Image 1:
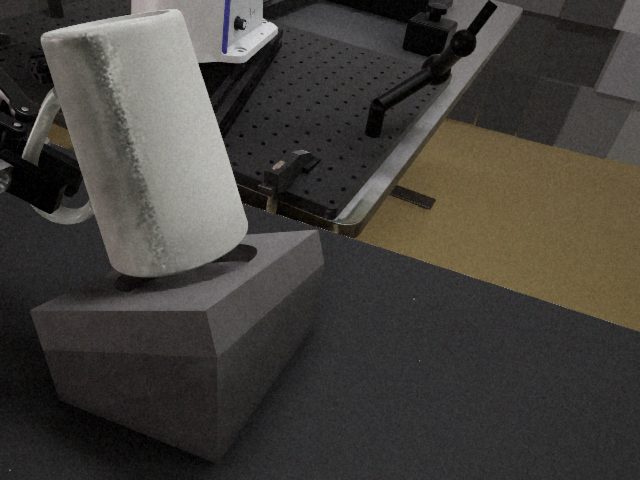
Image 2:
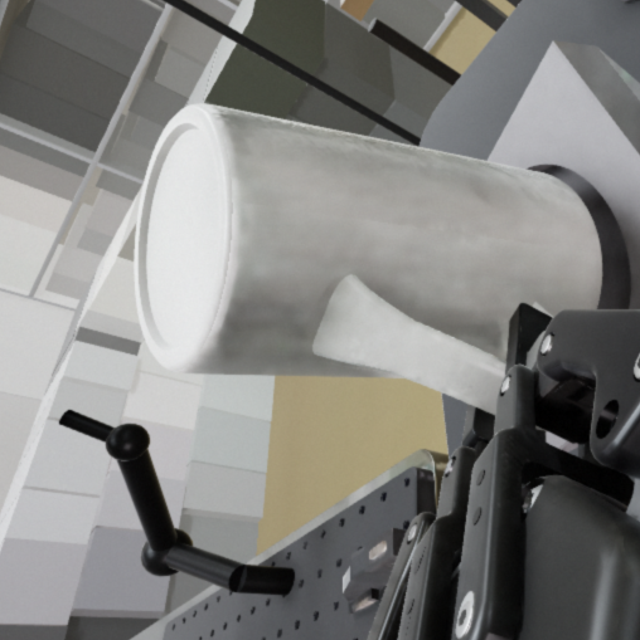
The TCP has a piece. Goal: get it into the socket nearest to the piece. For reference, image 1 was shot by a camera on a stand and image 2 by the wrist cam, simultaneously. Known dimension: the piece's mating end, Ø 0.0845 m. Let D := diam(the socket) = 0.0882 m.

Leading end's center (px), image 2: (520,276)
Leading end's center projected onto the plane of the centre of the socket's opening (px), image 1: (187,265)
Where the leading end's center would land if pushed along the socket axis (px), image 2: (550,270)
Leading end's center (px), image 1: (180,240)

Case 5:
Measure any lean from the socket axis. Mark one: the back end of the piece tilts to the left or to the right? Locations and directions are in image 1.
left
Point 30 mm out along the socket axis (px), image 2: (493,281)
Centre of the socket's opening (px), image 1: (187,265)
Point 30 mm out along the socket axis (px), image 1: (175,219)
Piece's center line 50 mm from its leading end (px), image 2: (418,264)

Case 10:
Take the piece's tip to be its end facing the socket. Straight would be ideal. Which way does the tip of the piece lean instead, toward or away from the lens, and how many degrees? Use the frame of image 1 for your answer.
Away from the lens, 14°

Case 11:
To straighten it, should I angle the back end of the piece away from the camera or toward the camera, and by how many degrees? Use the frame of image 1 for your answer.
Away from the camera, 14 degrees
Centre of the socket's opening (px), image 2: (550,270)
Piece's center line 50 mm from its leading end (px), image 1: (156,164)

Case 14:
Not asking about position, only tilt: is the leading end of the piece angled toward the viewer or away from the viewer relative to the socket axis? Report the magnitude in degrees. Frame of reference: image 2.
Away, 8°
